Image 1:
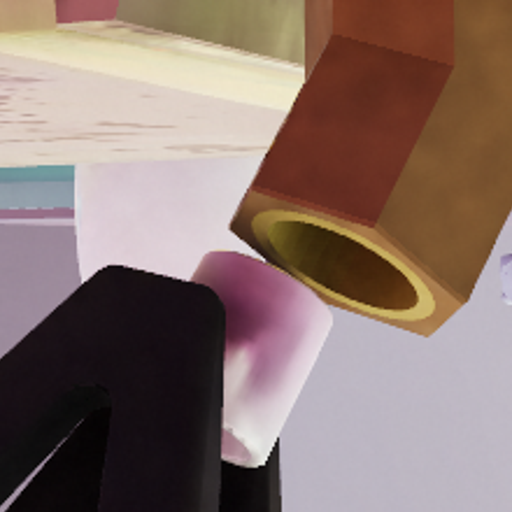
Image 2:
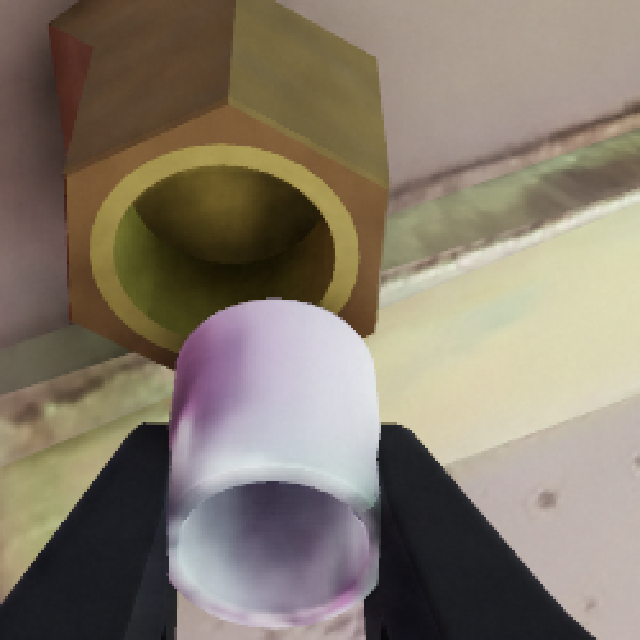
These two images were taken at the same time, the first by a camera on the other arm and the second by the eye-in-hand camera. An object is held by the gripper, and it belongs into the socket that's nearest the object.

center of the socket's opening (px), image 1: [342, 266]
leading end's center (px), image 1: [269, 288]
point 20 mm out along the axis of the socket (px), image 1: [259, 431]
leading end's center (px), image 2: [274, 373]
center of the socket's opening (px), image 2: [224, 257]
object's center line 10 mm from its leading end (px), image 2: [274, 468]
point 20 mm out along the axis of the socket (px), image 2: [212, 443]
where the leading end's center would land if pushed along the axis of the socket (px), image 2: [275, 345]
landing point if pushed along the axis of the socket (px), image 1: [282, 262]
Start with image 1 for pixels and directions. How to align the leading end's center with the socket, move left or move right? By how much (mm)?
5.9 mm right
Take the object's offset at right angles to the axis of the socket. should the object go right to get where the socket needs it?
yes
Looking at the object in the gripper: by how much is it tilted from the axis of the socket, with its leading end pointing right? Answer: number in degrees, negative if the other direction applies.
0.6
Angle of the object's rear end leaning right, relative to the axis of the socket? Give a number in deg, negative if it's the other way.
-0.6
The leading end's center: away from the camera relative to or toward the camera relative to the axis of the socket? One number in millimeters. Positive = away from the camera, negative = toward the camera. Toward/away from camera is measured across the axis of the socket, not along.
7.8
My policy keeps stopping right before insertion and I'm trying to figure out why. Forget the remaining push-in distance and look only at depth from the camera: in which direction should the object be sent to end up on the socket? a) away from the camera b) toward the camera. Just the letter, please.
b
